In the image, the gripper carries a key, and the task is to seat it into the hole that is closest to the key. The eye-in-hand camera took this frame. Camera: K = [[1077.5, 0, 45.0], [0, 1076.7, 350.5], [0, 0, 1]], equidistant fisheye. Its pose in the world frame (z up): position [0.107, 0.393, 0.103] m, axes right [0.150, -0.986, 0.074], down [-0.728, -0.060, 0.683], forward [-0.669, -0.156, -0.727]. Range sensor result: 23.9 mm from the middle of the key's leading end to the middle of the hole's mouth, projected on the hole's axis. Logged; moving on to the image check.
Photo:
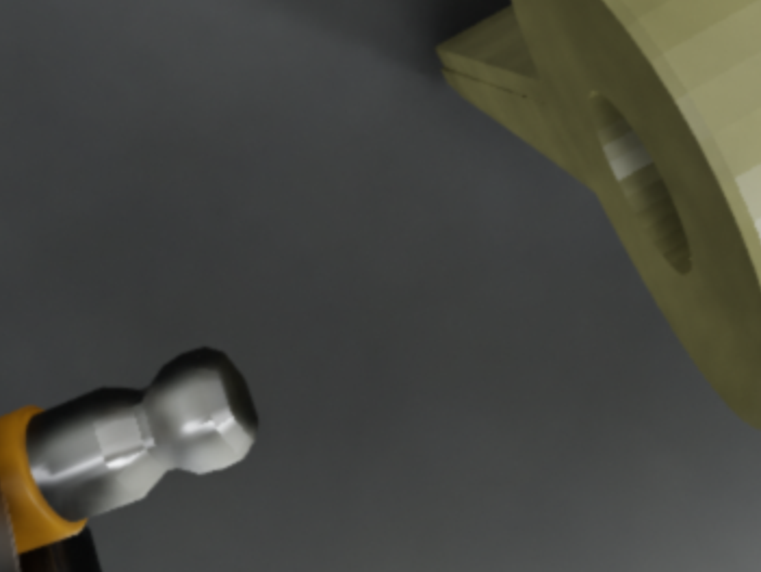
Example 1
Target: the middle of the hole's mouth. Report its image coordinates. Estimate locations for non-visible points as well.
[639, 183]
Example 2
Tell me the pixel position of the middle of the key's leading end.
[240, 395]
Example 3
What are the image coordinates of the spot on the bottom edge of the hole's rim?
[686, 276]
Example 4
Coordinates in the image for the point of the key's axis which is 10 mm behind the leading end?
[77, 460]
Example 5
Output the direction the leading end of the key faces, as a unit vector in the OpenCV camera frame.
[0.83, -0.37, -0.41]
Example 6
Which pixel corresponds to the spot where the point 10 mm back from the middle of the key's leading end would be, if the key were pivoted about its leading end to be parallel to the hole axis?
[79, 476]
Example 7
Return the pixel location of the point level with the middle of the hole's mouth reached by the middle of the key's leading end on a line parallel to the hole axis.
[651, 176]
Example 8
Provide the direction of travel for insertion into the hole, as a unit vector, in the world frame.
[0.68, -0.73, 0.00]
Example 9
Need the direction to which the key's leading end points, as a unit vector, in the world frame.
[0.67, -0.73, 0.10]
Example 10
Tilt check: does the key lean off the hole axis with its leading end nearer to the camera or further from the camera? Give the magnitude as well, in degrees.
4° nearer
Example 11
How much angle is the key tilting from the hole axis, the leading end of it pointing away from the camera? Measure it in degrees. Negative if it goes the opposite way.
-4
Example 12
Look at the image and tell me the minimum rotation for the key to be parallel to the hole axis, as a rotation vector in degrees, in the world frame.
[4, 4, 1]
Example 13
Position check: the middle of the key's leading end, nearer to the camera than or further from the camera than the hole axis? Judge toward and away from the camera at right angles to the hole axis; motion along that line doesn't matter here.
Nearer
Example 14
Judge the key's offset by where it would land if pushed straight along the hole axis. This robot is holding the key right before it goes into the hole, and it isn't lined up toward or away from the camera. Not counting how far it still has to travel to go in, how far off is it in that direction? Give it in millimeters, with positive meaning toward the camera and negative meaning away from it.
+3.3 mm
